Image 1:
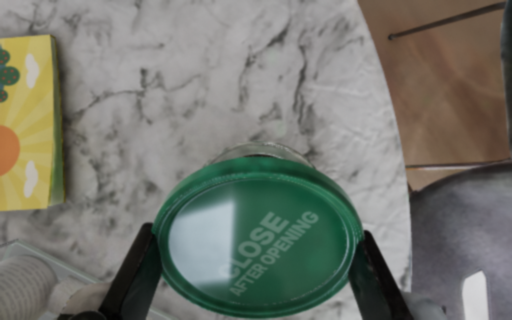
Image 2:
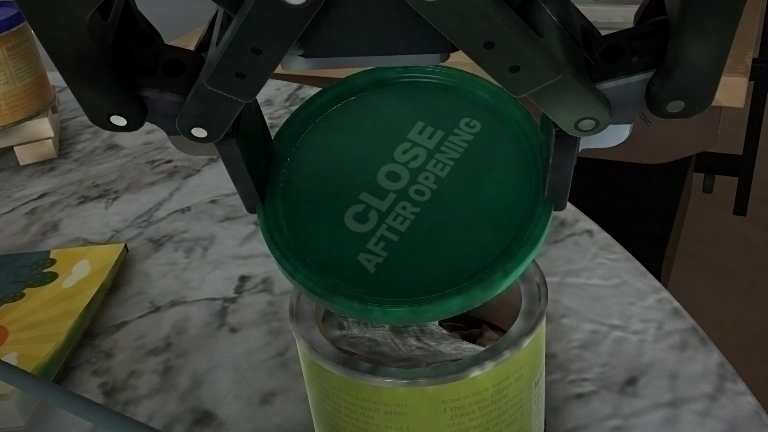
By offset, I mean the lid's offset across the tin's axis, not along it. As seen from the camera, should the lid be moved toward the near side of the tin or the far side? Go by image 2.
far
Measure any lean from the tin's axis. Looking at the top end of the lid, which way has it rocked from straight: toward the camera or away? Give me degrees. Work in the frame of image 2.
Toward the camera, 27°
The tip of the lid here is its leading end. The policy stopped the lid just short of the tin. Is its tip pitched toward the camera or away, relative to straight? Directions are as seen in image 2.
Its tip is pitched away from the camera.
